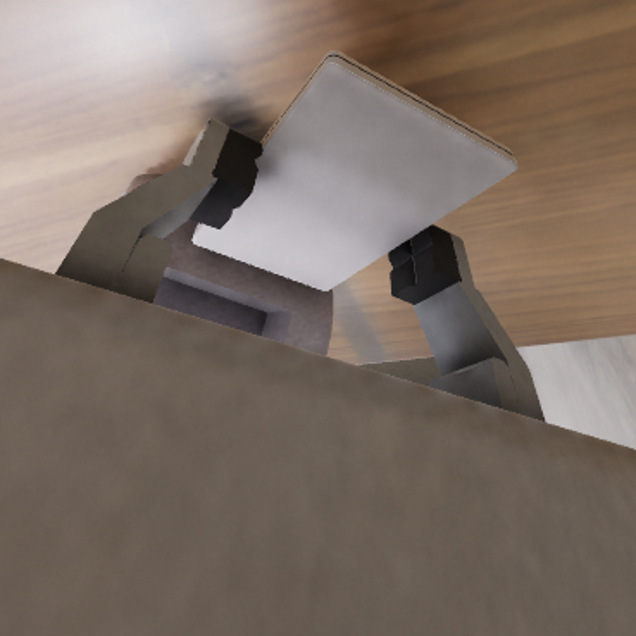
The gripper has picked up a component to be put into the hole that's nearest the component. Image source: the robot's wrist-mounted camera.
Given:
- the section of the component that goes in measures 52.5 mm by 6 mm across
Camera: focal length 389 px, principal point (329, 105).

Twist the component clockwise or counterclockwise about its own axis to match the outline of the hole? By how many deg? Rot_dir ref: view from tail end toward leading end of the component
clockwise, 2°
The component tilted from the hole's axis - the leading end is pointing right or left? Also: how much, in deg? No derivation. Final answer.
left, 10°
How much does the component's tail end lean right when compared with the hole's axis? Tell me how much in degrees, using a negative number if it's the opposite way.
+10
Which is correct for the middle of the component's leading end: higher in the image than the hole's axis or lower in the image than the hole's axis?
higher
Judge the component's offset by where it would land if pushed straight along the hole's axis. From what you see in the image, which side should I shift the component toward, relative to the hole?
The left
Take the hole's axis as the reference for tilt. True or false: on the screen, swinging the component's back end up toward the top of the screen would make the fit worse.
True
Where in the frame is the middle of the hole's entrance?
(209, 302)
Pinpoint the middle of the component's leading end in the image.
(261, 261)
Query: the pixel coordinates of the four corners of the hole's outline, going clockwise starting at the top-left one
(132, 254), (292, 311), (282, 347), (112, 291)
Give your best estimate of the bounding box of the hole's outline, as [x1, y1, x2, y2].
[112, 254, 292, 347]
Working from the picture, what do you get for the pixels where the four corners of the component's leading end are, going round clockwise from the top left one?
(195, 227), (323, 277), (322, 293), (189, 243)
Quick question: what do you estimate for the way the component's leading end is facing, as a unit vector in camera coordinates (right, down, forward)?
[-0.57, 0.63, 0.53]
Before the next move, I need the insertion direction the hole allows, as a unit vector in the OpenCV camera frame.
[-0.44, 0.44, 0.78]
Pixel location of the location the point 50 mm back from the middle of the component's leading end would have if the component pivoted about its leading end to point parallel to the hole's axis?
(325, 236)
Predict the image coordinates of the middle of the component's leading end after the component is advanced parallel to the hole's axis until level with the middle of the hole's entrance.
(254, 265)
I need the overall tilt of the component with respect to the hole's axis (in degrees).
20°
